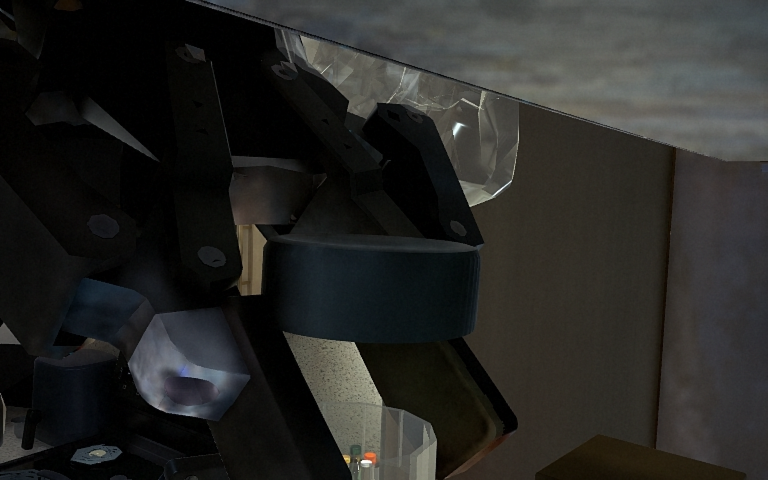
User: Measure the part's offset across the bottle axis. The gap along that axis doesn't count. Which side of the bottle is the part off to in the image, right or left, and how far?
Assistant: Right, 3.7 mm
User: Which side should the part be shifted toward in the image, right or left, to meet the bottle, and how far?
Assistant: Left, 3.7 mm
